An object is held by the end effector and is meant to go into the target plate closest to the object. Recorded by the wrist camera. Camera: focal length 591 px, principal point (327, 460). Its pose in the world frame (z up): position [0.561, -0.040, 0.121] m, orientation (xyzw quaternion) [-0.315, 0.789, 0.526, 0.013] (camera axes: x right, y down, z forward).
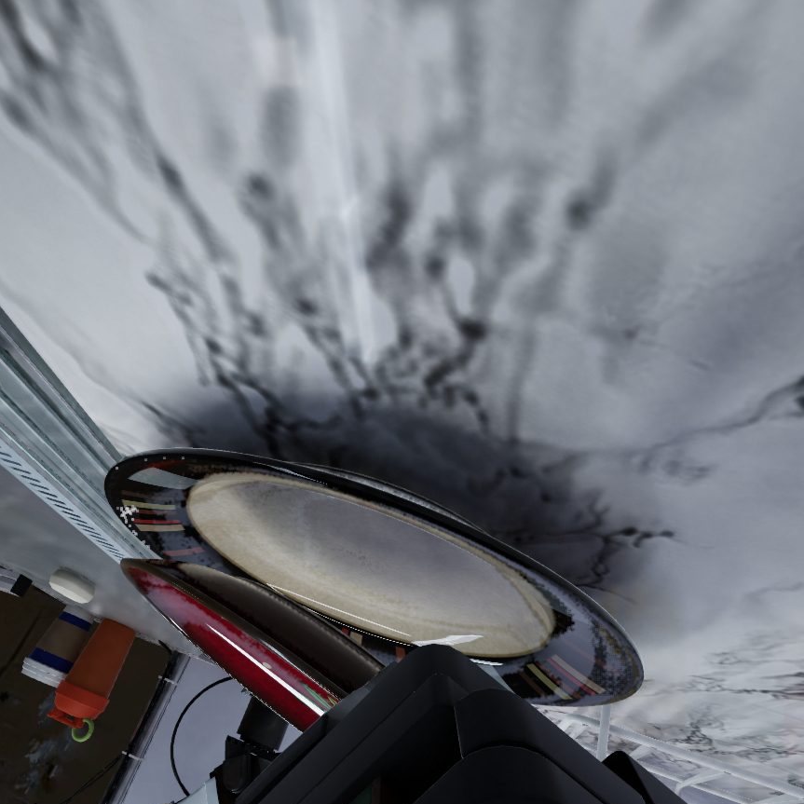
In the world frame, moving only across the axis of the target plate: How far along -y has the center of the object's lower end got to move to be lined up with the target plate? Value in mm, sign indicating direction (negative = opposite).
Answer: -28.1

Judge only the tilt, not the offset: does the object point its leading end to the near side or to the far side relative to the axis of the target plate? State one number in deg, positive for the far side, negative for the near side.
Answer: +1

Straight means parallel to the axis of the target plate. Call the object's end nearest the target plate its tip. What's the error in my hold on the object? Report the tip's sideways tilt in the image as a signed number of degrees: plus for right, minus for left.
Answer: 14°

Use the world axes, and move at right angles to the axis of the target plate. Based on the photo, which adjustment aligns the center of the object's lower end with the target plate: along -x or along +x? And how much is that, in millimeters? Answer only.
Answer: -x, 11.4 mm

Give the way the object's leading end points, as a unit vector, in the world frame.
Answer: [-0.22, -0.10, -0.97]

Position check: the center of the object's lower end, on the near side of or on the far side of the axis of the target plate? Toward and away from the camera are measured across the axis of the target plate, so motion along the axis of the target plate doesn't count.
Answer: near side

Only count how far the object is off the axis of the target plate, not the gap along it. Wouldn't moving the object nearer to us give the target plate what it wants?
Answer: No

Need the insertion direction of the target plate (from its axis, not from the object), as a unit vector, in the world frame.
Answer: [0.00, 0.00, -1.00]

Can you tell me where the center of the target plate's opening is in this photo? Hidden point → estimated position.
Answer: (348, 604)

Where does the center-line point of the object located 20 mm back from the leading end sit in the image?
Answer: (303, 713)

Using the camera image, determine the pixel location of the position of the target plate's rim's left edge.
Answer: (124, 518)

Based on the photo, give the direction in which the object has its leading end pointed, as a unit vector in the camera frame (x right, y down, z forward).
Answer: [0.57, -0.71, 0.42]

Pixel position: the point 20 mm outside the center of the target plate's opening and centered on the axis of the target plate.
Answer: (331, 649)

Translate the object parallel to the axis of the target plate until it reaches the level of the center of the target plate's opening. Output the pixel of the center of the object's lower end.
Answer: (362, 588)

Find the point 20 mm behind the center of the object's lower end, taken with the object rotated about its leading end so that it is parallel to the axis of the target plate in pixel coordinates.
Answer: (315, 720)
